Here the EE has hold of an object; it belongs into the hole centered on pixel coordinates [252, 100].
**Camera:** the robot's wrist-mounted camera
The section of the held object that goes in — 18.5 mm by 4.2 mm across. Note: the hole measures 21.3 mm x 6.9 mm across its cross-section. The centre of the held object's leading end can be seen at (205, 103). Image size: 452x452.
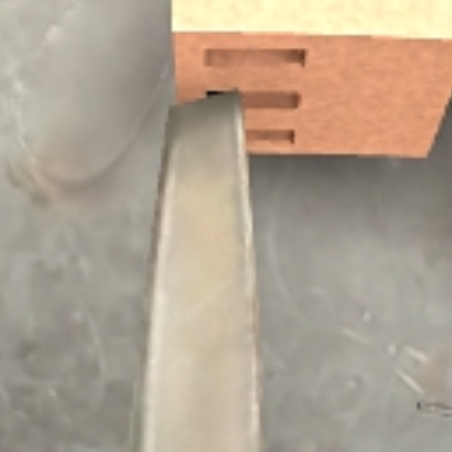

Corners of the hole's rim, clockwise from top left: (205, 91), (301, 92), (298, 110), (205, 108)
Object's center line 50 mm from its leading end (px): (201, 278)
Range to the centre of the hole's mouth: 19.7 cm
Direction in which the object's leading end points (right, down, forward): [0.06, -0.78, 0.62]
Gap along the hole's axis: 2.5 mm
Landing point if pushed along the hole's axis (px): (205, 94)
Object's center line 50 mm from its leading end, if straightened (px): (201, 314)
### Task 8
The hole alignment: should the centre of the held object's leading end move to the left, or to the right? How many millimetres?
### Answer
Right, 10.7 mm
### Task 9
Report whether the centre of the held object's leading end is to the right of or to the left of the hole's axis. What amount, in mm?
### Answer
Left, 10.7 mm
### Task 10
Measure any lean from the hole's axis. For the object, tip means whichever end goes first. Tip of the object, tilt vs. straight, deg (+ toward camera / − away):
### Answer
-15°
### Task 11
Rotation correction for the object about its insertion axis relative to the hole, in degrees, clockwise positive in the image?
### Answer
+20
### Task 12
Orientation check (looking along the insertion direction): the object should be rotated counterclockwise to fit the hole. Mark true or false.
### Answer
False
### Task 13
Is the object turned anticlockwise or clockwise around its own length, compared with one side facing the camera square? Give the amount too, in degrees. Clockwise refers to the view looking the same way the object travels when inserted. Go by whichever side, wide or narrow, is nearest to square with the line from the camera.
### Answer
Anticlockwise, 21°
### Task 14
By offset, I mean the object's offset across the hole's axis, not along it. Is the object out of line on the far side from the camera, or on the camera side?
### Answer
On the camera side, 2.4 mm.
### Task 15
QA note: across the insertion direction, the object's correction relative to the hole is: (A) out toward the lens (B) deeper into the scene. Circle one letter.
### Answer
B
